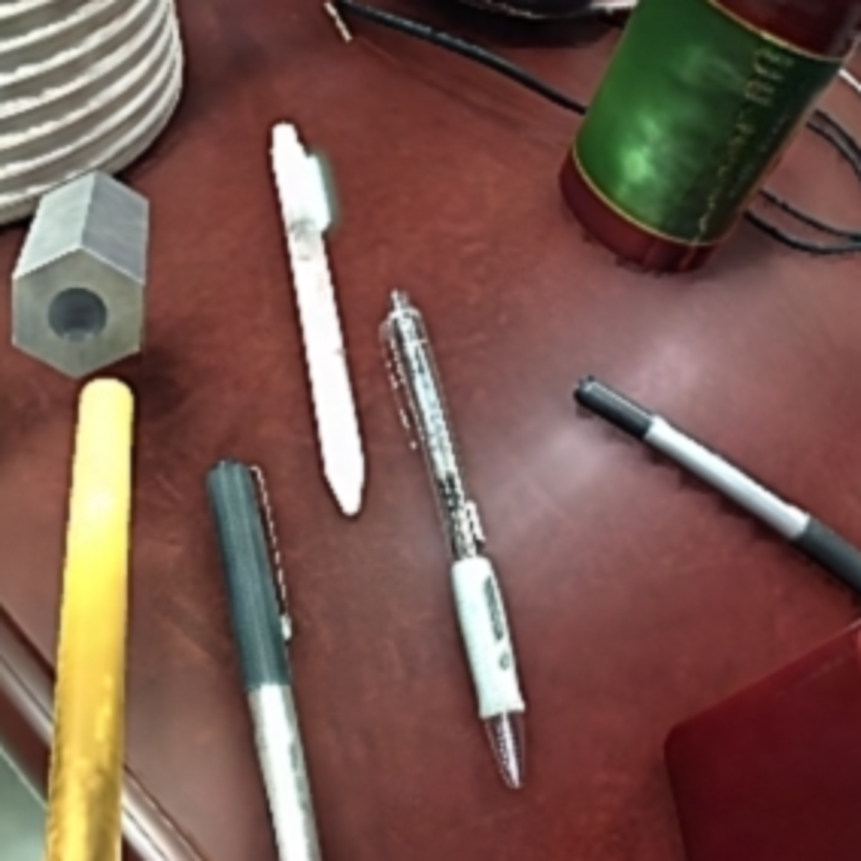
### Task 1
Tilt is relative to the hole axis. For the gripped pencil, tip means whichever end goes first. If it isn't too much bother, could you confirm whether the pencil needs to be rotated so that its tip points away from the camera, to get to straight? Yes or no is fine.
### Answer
Yes
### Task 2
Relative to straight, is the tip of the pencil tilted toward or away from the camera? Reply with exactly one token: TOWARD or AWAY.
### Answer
TOWARD
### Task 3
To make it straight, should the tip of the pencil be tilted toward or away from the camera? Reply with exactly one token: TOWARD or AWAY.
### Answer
AWAY
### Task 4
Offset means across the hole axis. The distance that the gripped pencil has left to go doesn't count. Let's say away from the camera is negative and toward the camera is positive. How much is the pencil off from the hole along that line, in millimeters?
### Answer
-14 mm
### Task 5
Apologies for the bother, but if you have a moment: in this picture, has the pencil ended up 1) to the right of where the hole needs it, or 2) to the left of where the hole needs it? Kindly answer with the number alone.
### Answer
1
